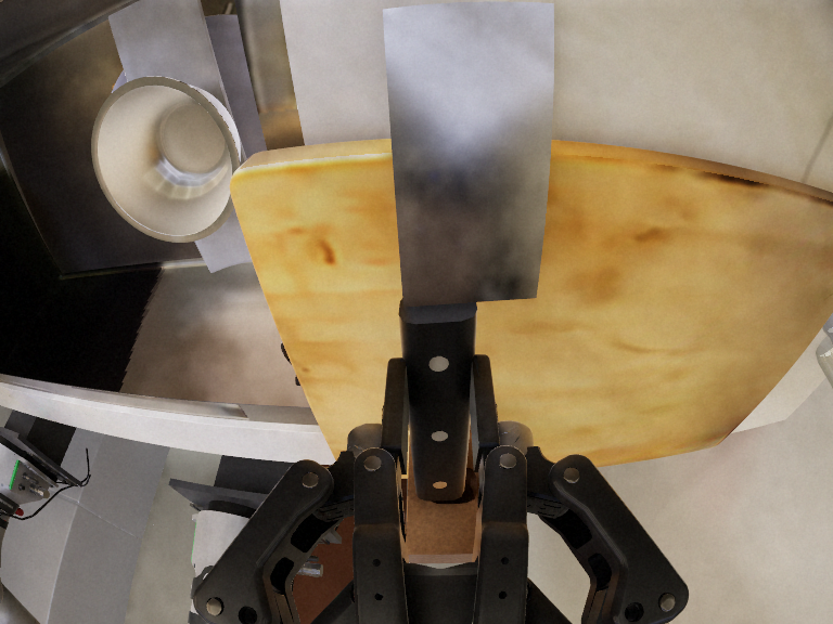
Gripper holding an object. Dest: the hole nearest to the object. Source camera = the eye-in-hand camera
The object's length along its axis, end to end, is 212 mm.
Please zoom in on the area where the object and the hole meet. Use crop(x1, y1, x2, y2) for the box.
crop(330, 330, 540, 540)
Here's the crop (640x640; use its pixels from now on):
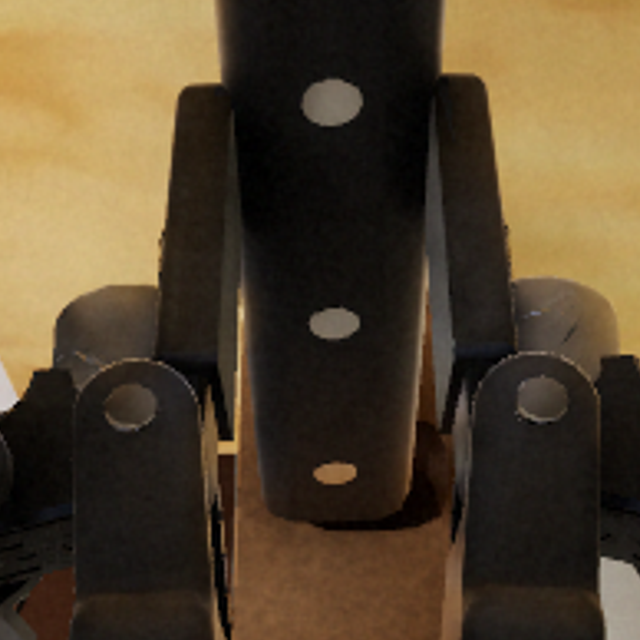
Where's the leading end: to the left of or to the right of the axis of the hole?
Left
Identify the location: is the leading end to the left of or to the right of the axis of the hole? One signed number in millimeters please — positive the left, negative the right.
+6.2
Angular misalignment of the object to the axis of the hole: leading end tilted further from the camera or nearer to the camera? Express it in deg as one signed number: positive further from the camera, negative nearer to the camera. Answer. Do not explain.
-10
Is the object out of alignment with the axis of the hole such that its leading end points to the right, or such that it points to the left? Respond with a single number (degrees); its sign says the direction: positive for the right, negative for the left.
0
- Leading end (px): x=335, y=473
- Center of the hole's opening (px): x=369, y=473
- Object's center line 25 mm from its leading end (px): x=333, y=397
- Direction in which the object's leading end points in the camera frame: [0.06, 0.83, 0.56]
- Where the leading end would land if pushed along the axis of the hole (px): x=335, y=476
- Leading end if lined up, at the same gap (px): x=369, y=470
